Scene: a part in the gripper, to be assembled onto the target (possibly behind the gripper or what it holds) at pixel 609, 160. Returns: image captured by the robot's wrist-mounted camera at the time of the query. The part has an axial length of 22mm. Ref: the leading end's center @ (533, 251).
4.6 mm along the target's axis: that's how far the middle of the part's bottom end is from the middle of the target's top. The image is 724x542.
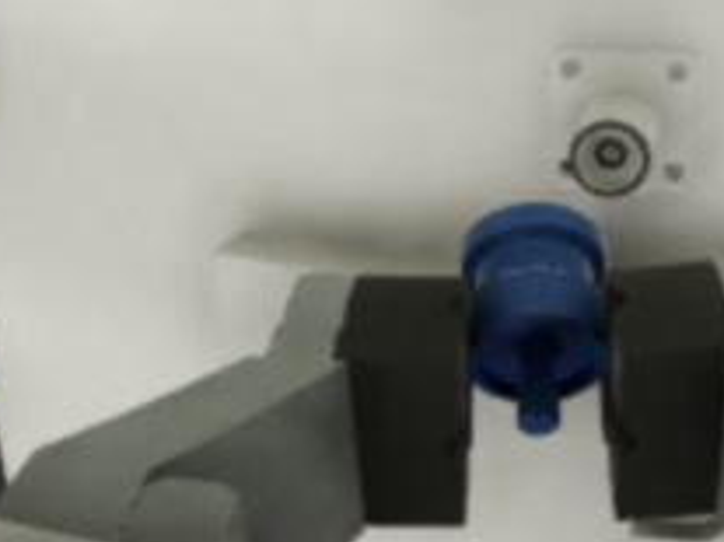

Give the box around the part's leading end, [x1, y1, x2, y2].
[460, 199, 605, 298]
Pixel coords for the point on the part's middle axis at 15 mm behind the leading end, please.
(537, 363)
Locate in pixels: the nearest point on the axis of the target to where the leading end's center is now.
(604, 174)
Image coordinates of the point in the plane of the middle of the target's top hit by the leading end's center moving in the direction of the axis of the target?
(540, 234)
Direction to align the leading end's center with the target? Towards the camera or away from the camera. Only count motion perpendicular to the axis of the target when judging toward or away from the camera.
Towards
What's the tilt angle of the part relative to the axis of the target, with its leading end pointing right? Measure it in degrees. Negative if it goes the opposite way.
-18
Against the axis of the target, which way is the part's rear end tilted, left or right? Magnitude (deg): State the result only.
18 deg right
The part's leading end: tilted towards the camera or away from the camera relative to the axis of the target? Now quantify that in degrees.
17 deg towards
